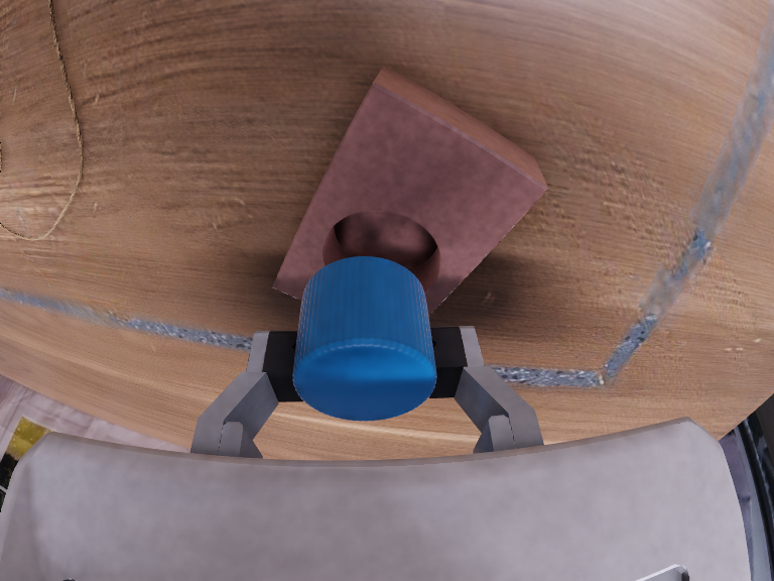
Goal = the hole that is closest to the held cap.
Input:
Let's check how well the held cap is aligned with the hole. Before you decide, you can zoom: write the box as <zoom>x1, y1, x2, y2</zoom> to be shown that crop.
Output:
<zoom>190, 170, 520, 500</zoom>
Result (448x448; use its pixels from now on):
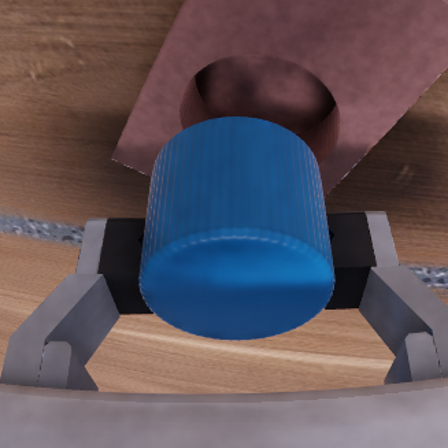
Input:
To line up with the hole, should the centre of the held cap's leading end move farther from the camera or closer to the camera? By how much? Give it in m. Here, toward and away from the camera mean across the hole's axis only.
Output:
0.0018 m farther
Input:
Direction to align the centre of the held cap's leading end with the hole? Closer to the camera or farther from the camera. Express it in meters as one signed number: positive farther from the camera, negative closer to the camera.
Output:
0.0018
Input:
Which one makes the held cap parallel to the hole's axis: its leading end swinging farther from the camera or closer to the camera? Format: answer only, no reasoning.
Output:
closer
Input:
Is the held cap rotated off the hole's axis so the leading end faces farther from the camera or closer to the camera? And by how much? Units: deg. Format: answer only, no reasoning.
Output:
3 degrees farther
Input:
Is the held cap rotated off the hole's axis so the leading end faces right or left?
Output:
left
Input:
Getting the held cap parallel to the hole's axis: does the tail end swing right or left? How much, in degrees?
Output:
9 degrees left
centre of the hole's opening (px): [258, 122]
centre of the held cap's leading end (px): [235, 182]
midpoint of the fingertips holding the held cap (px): [236, 227]
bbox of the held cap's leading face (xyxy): [152, 116, 319, 236]
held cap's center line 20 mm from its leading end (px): [236, 246]
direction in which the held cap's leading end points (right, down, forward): [-0.05, -0.68, 0.73]
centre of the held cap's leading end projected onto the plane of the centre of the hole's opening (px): [250, 116]
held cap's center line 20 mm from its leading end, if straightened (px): [222, 247]
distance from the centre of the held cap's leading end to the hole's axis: 0.0033 m
